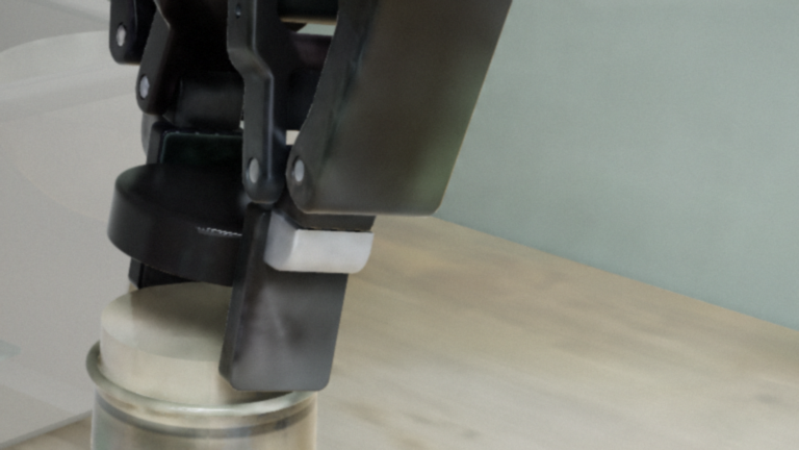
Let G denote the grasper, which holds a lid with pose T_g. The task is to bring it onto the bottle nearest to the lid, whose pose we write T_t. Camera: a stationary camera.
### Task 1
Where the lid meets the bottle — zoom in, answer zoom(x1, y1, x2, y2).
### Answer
zoom(0, 50, 390, 440)
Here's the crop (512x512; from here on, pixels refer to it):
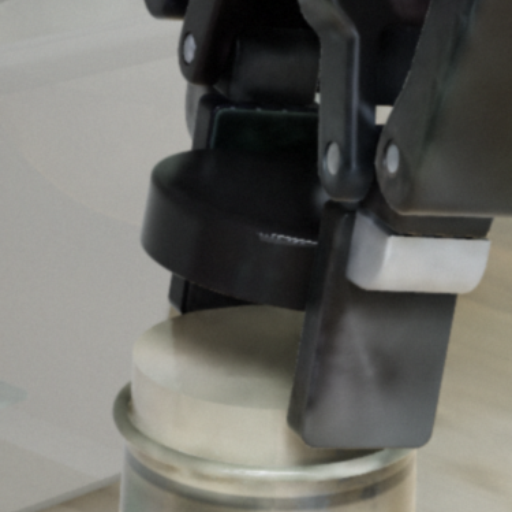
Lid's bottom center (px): [296, 263]
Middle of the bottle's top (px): [274, 355]
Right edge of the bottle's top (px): [416, 360]
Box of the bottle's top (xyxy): [132, 304, 413, 409]
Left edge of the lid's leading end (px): [139, 237]
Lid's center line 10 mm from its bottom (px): [307, 202]
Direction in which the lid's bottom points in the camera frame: [-0.19, 0.95, 0.26]
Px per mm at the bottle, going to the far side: 2.3
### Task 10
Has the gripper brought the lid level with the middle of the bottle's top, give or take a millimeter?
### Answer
No
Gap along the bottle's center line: 15.5 mm
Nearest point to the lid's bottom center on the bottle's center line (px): [278, 263]
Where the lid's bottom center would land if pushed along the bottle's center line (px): [292, 354]
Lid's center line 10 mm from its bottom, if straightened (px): [299, 202]
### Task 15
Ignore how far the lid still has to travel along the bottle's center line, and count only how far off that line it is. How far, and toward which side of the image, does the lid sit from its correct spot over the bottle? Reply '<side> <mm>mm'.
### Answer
right 2.9mm
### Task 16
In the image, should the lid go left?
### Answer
Yes
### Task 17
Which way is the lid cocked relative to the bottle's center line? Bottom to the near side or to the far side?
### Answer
Near side
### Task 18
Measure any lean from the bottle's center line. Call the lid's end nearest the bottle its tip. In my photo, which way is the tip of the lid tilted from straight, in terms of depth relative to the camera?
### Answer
Toward the camera
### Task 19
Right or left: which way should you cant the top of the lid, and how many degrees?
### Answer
Left, 7 degrees
